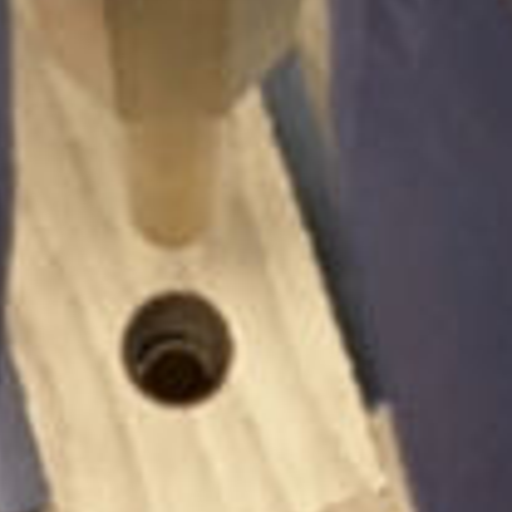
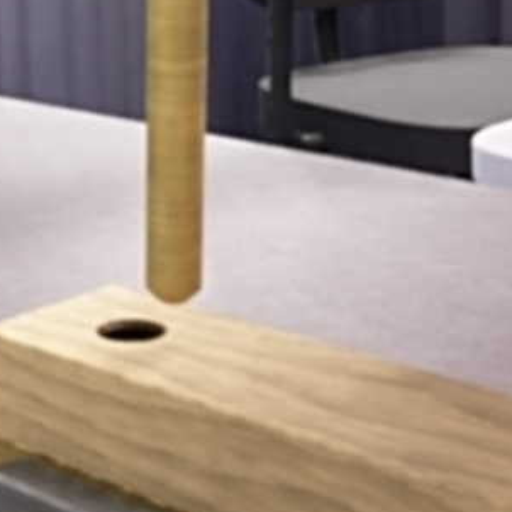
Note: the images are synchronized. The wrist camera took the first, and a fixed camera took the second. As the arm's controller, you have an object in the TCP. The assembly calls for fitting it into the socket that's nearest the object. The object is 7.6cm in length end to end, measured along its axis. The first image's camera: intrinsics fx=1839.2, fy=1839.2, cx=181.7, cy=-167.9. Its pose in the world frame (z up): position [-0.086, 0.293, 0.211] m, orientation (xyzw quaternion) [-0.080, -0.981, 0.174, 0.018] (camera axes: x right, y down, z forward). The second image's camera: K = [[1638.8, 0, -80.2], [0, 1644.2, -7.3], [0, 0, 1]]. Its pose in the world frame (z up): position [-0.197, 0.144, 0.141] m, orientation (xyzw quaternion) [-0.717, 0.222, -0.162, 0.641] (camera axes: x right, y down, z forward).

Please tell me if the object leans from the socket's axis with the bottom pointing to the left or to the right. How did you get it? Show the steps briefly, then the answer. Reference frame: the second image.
Bottom at (173, 299)
30 mm back along its center line: (177, 19)
If it were straight, that would be at (163, 16)
The difference has a component of 12.9 px to the right
At about 9.87 px/mm, that's 12.9 / 9.87 = 1.3 mm
Its tail end leans asin(1.3 / 30) = 2° that way, so its bottom points to the left
So: left

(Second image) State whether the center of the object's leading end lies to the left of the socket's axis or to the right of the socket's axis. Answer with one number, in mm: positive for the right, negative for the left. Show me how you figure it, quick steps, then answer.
Bottom at (173, 299), socket at (131, 330)
Gap along the axis ≈ 5.9 mm
Pushed straight in, it lands at (175, 352)
Its miss has a component of 43.2 px to the right
Scale that way ≈ 9.33 px/mm
Offset = 43.2 / 9.33 = 4.6 mm
So: 4.6

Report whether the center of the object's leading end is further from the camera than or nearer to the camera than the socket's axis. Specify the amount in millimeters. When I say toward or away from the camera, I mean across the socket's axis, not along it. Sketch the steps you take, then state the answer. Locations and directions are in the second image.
Bottom at (173, 299), socket at (131, 330)
Gap along the axis ≈ 5.9 mm
Pushed straight in, it lands at (175, 352)
Its miss has a component of 22.9 px nearer to the camera
Scale that way ≈ 3.16 px/mm
Offset = 22.9 / 3.16 = 7.2 mm
So: nearer, 7.2 mm

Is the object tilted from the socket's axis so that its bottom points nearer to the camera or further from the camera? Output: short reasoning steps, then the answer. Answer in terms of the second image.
Bottom at (173, 299)
30 mm back along its center line: (177, 19)
If it were straight, that would be at (163, 16)
The difference has a component of 2.6 px nearer to the camera
At about 1.46 px/mm, that's 2.6 / 1.46 = 1.8 mm
Its tail end leans asin(1.8 / 30) = 3° that way, so its bottom points further from the camera
So: further
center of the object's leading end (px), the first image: (172, 209)
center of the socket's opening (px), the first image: (178, 348)
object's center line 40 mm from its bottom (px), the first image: (167, 18)
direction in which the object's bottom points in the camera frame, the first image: [0.00, 0.41, 0.91]
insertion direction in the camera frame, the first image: [-0.01, 0.34, 0.94]
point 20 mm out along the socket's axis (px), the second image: (124, 152)
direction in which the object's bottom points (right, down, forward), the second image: [0.02, 0.98, 0.19]
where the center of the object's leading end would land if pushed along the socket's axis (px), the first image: (172, 221)

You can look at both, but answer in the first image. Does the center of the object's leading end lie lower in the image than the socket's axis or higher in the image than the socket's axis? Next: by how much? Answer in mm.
higher, 8.6 mm

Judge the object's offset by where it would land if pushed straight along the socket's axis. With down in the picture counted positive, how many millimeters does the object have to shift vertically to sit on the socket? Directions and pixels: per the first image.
8.6 mm
